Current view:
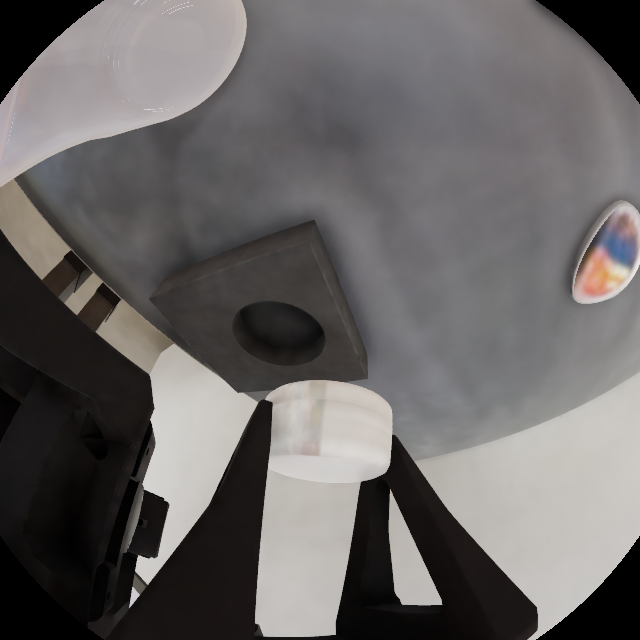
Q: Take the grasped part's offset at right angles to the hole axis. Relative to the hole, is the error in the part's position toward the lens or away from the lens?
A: Toward the lens

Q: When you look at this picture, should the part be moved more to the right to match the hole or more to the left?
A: left

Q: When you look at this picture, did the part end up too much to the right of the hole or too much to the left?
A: right

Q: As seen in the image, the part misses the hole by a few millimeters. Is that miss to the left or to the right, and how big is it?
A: To the right, 23.4 mm
